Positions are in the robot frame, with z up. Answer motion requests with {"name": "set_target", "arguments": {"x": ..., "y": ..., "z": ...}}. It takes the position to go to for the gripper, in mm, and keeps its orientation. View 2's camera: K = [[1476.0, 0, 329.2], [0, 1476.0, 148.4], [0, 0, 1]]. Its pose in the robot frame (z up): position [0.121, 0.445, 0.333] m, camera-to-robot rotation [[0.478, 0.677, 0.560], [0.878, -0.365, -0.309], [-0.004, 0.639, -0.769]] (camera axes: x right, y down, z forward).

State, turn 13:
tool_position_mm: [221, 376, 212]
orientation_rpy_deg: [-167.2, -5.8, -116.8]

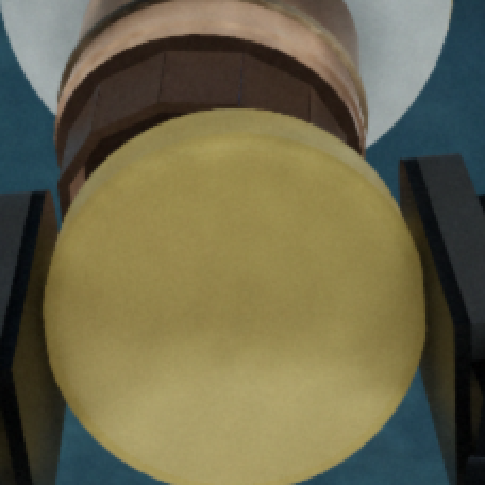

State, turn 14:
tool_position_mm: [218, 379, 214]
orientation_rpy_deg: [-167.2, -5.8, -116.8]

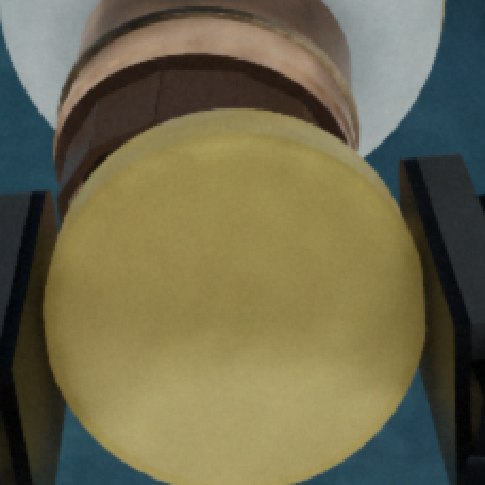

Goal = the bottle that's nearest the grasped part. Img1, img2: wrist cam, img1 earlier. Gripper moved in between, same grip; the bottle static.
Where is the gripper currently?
[218, 379, 214]

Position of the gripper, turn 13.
[221, 376, 212]
